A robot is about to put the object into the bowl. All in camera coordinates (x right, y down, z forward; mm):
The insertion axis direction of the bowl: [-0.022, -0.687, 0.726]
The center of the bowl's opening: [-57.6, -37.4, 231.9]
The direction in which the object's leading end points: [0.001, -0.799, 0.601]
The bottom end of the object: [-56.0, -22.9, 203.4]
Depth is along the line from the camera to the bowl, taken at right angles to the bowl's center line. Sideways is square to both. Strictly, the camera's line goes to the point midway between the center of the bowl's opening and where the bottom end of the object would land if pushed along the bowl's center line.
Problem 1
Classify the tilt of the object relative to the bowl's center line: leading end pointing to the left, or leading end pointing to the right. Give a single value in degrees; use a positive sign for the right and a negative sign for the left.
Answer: -2
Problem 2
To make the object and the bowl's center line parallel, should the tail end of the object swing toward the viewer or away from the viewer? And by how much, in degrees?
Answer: toward, 9°
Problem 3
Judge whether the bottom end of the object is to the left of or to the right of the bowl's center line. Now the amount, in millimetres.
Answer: left, 3 mm
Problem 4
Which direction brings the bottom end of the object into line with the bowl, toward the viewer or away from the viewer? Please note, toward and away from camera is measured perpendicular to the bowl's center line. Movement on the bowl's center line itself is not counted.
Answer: away
